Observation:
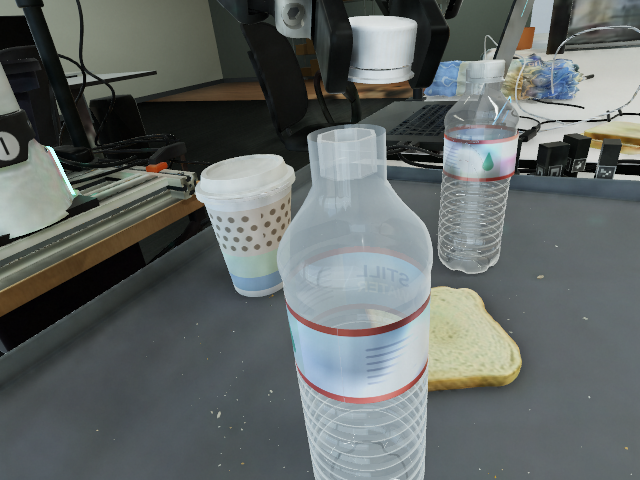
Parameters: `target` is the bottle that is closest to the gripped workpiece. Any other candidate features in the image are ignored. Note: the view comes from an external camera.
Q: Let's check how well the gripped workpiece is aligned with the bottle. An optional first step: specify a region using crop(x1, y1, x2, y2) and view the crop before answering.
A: crop(260, 0, 470, 210)
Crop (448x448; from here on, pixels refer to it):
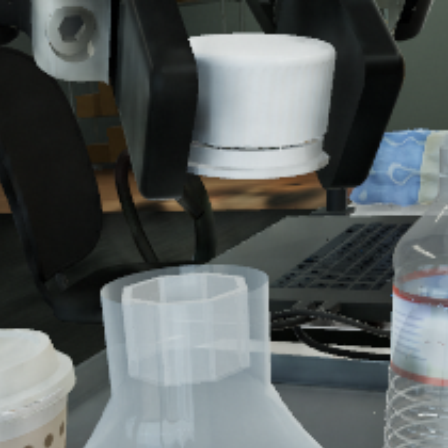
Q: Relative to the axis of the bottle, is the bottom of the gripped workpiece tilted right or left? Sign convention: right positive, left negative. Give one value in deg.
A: -5
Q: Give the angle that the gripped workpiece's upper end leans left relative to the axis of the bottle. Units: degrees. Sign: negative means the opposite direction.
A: -5
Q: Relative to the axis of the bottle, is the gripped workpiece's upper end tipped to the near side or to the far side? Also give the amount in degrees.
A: 8° to the near side
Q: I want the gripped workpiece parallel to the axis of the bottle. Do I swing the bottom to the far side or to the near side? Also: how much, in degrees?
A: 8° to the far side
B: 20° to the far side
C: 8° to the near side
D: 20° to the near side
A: C
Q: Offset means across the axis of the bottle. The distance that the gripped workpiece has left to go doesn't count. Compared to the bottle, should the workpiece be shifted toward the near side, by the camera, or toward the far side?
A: Toward the near side, 9.0 mm.
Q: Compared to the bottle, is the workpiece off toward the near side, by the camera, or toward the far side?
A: Toward the far side, 9.0 mm.
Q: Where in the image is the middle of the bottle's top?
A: [183, 287]
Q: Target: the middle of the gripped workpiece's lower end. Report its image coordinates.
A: [242, 158]
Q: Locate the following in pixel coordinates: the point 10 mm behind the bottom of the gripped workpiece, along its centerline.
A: [247, 91]
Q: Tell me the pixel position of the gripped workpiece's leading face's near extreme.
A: [245, 182]
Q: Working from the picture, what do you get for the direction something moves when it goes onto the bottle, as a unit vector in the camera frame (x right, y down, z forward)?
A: [0.09, 0.88, 0.46]
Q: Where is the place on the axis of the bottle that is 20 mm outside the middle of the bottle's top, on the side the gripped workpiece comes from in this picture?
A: [175, 156]
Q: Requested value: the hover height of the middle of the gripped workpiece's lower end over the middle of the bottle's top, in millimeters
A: 17.8
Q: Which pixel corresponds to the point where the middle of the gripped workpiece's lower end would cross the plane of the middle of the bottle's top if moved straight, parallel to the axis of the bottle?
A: [246, 270]
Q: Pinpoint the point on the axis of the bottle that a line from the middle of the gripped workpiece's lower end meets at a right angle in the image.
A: [176, 171]
